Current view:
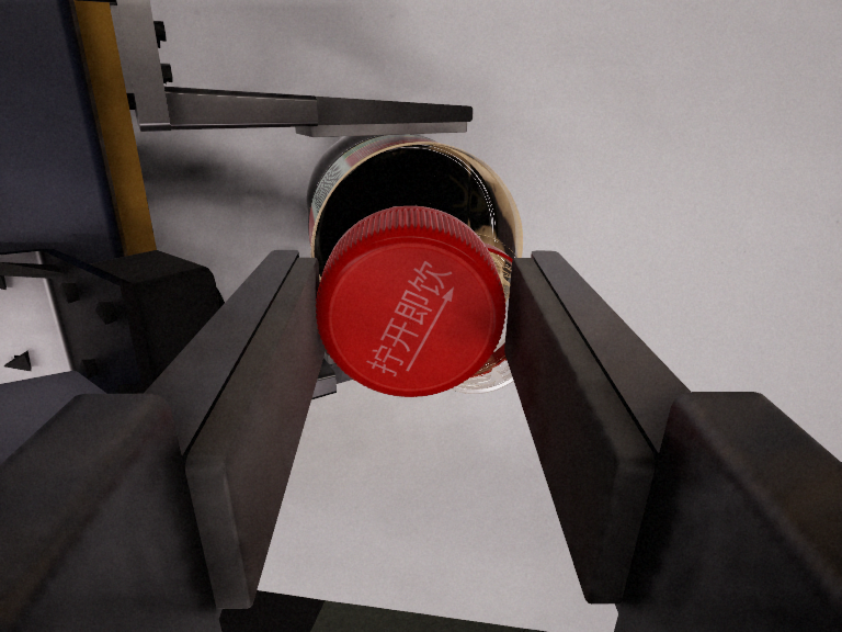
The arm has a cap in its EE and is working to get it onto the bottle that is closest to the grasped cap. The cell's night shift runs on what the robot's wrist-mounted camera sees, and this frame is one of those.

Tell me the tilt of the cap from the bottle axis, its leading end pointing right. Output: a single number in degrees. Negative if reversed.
11

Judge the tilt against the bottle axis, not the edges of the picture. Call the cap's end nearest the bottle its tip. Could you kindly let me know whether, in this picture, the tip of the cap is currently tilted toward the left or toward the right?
The tip is tilted toward the right.

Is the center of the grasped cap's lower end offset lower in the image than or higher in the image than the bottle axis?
Higher

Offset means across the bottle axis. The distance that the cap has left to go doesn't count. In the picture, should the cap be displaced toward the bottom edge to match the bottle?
Yes

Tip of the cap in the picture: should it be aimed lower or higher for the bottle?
lower

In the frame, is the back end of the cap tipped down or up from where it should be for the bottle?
down

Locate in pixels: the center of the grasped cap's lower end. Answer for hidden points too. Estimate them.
(410, 290)

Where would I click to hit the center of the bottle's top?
(484, 337)

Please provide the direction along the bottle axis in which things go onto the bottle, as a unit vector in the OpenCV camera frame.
[-0.21, -0.37, 0.90]

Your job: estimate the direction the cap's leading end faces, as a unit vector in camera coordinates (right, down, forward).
[-0.03, -0.43, 0.90]

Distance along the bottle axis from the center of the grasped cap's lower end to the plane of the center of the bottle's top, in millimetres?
3 mm

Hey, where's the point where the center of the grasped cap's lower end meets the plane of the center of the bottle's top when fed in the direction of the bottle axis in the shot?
(407, 284)

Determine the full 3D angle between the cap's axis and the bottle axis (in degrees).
11
